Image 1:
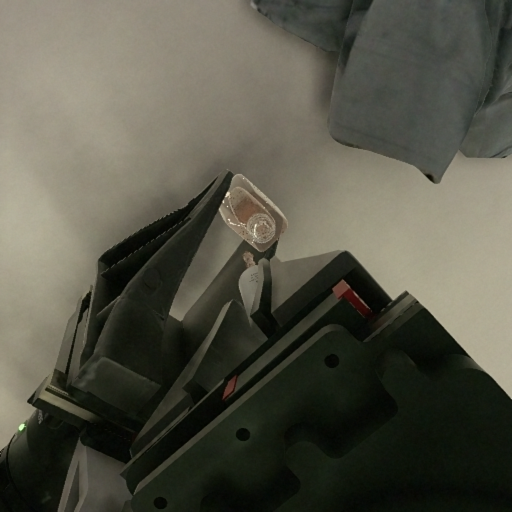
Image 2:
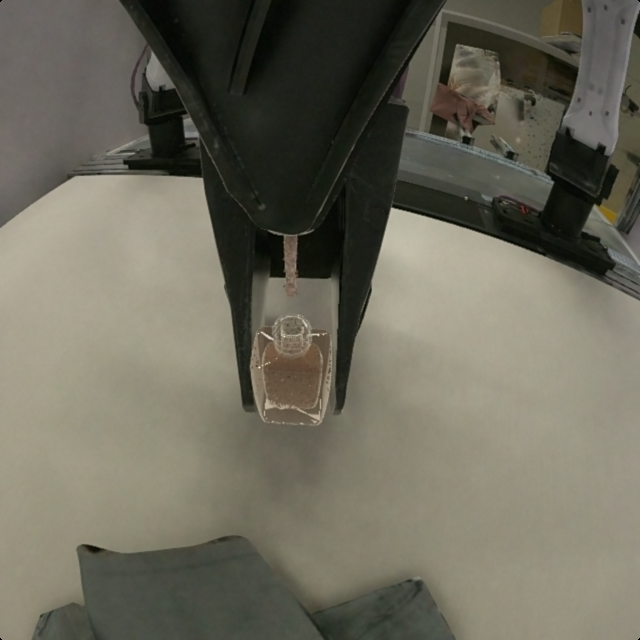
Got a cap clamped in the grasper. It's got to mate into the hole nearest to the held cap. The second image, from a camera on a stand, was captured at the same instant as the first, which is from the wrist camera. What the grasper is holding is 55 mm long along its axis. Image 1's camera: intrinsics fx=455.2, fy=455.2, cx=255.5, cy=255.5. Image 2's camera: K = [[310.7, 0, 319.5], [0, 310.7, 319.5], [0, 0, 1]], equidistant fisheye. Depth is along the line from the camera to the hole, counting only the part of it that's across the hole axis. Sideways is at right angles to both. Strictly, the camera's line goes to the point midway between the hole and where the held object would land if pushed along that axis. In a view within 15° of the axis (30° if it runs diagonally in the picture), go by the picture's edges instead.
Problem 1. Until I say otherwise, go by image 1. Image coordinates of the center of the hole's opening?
(263, 231)

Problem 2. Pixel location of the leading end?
(246, 253)

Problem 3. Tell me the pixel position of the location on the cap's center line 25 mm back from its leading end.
(257, 281)

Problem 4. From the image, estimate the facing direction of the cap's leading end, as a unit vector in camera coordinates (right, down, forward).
[-0.17, -0.43, 0.89]

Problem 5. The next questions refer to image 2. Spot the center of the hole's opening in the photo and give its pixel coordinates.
(292, 325)

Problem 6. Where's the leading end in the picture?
(291, 295)

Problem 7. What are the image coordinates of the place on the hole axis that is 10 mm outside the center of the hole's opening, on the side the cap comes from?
(291, 300)

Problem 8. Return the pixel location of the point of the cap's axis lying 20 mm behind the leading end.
(291, 239)

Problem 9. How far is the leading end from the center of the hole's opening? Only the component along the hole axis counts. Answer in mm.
1.0 mm

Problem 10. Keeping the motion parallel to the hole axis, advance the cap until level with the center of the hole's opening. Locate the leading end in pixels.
(291, 297)

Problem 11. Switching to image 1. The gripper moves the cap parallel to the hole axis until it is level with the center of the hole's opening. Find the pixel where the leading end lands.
(246, 252)

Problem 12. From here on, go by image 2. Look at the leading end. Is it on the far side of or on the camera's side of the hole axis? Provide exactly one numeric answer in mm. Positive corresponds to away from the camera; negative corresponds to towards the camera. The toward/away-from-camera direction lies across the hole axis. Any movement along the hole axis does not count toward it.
+11.9
